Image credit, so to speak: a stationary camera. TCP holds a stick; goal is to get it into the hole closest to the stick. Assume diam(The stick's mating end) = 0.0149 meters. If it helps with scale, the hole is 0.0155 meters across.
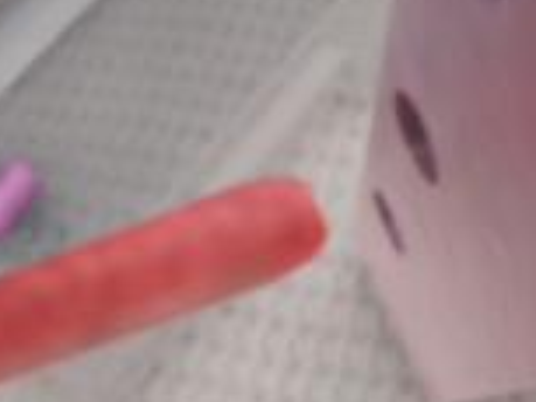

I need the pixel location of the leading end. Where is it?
(315, 210)

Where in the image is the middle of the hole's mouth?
(415, 137)

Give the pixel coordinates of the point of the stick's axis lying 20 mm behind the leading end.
(183, 258)

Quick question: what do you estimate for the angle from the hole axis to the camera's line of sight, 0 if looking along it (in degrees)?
76.9°

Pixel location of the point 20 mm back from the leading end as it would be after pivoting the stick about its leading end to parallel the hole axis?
(185, 261)

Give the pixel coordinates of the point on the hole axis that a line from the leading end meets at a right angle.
(301, 181)

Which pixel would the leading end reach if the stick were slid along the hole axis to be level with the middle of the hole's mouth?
(431, 164)

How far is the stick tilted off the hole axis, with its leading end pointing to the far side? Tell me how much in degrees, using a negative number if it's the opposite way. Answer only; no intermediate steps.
+2.5

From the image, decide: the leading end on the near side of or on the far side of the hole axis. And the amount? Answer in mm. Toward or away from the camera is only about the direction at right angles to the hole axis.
Hard to tell from this view: probably between 6.0 mm to the near side and 4.0 mm to the far side. A closer look or another angle would help.

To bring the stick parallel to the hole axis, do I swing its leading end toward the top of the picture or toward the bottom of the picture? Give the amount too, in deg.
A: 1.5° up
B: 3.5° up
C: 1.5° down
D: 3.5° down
A

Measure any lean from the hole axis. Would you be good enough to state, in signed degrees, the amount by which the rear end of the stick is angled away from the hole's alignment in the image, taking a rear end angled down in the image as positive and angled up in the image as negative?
-1.5°
